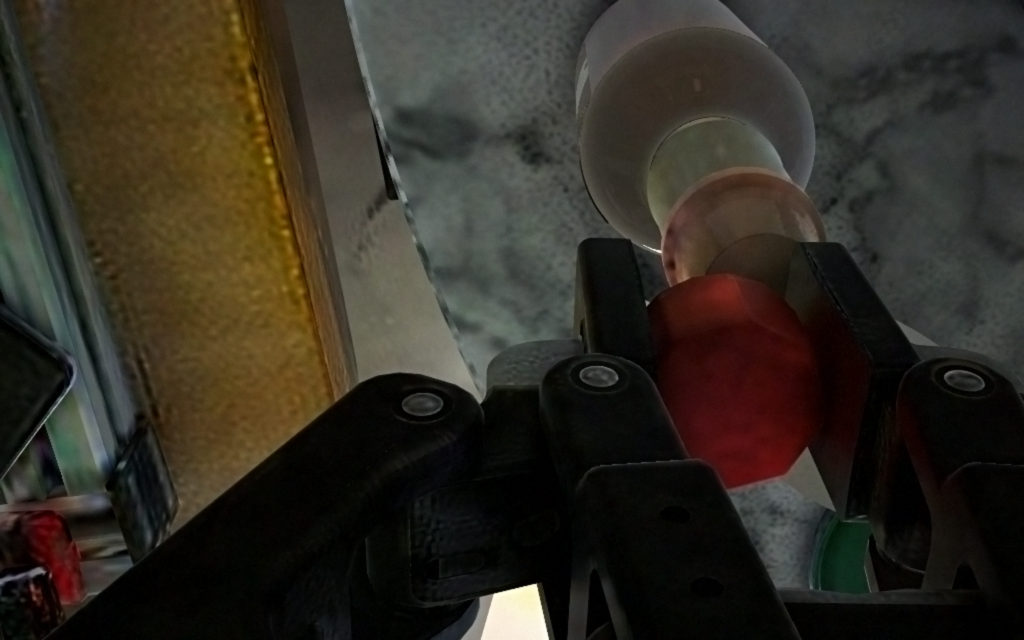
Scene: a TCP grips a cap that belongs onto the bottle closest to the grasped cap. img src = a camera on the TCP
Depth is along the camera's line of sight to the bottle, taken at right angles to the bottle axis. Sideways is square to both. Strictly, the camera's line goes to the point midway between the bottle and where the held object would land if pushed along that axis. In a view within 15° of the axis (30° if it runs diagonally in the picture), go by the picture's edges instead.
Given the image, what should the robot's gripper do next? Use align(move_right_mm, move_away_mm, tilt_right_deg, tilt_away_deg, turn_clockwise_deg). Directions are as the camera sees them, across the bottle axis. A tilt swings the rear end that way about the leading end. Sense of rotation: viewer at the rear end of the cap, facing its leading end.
align(9.6, 0.1, 0, -6, 0)
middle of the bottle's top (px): (763, 292)
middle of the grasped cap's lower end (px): (712, 355)
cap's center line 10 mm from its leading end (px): (724, 393)
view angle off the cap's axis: 30 degrees
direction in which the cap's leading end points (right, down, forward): [-0.01, -0.46, 0.89]
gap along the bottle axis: 15.0 mm
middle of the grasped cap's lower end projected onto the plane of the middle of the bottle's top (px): (700, 314)
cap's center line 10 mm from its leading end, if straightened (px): (721, 387)
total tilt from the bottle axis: 6 degrees
